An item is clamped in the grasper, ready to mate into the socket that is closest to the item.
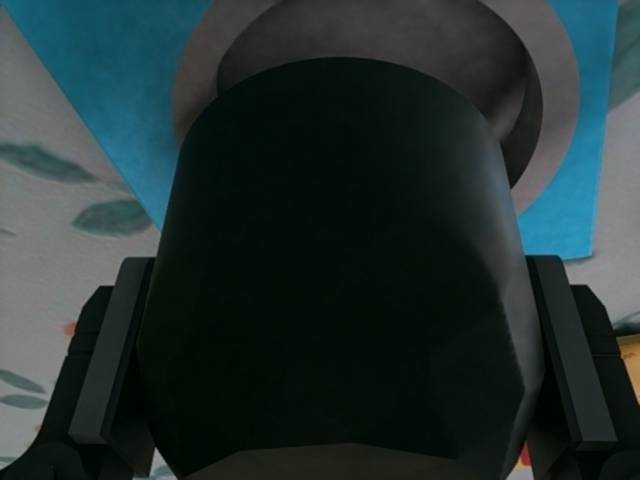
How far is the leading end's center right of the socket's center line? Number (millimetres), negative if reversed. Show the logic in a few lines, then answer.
Leading end at (338, 200), socket at (370, 143)
Gap along the axis ≈ 8.8 mm
Pushed straight in, it lands at (339, 175)
Its miss has a component of 31.2 px left
Scale that way ≈ 4.13 px/mm
Offset = 31.2 / 4.13 = 7.6 mm
Final answer: -7.6
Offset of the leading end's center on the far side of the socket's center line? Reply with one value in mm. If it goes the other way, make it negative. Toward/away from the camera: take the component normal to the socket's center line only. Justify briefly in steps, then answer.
Leading end at (338, 200), socket at (370, 143)
Gap along the axis ≈ 8.8 mm
Pushed straight in, it lands at (339, 175)
Its miss has a component of 32.2 px away from the camera
Scale that way ≈ 3.24 px/mm
Offset = 32.2 / 3.24 = 9.9 mm
Final answer: +9.9
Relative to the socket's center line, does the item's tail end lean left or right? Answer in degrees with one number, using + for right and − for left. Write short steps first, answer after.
Leading end at (338, 200)
50 mm back along its center line: (338, 398)
If it were straight, that would be at (335, 392)
The difference has a component of 2.6 px right
At about 5.58 px/mm, that's 2.6 / 5.58 = 0.5 mm
Its tail end leans asin(0.5 / 50) = 1° that way, so its leading end points left
Final answer: +1
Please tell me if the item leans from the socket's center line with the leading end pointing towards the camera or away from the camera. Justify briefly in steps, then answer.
Leading end at (338, 200)
50 mm back along its center line: (338, 398)
If it were straight, that would be at (335, 392)
The difference has a component of 6.8 px away from the camera
At about 2.68 px/mm, that's 6.8 / 2.68 = 2.5 mm
Its tail end leans asin(2.5 / 50) = 3° that way, so its leading end points towards the camera
Final answer: towards
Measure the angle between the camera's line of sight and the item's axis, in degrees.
46°
